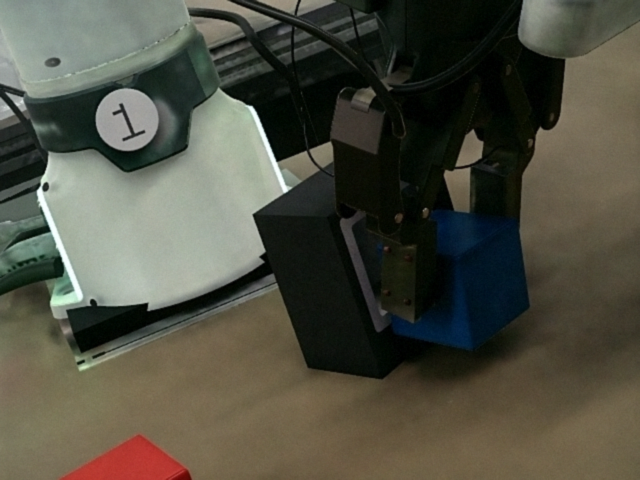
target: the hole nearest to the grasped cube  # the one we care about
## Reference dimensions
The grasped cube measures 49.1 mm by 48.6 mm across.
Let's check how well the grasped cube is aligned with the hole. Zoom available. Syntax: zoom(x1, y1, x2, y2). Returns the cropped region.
zoom(300, 90, 630, 420)
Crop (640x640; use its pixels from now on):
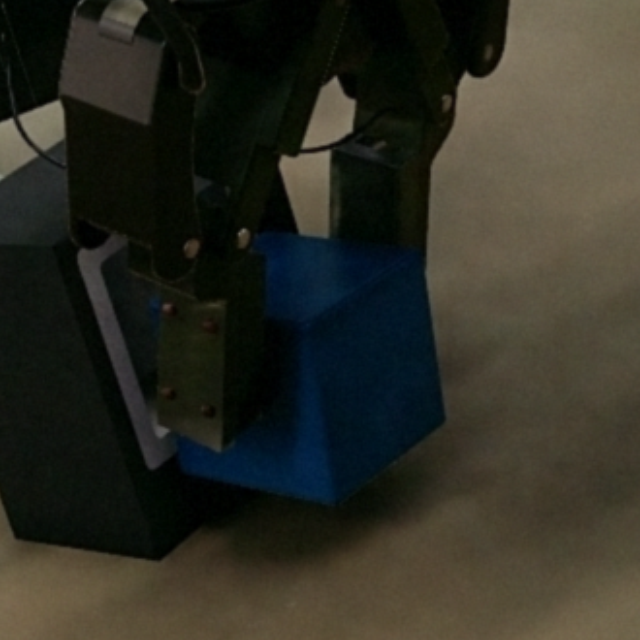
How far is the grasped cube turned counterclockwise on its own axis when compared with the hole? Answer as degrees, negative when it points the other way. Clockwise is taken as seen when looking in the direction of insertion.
-5
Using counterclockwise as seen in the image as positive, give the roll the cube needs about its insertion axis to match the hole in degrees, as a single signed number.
5
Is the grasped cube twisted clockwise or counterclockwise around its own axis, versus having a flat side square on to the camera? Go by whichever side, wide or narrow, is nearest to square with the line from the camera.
counterclockwise
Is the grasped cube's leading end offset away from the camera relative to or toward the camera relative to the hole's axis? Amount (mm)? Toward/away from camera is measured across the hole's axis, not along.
6.7 mm away
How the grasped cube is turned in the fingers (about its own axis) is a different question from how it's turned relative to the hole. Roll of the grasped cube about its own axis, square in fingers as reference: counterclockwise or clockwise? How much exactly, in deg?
2° clockwise
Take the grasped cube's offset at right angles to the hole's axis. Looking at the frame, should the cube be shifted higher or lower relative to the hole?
Higher
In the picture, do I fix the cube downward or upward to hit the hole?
Fix it upward in the picture.
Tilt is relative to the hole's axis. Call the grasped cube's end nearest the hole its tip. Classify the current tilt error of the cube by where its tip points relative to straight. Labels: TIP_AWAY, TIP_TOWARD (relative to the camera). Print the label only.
TIP_TOWARD
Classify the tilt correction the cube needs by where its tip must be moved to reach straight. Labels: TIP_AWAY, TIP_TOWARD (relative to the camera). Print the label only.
TIP_AWAY
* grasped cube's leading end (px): [222, 349]
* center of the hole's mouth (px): [190, 306]
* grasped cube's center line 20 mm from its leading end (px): [284, 360]
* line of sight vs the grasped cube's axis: 52°
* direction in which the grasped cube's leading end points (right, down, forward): [-0.73, -0.11, 0.67]
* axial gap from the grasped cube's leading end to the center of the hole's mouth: 5.9 mm
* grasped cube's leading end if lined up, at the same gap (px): [207, 307]
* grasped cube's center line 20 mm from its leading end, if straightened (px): [282, 354]
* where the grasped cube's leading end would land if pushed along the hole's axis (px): [204, 348]
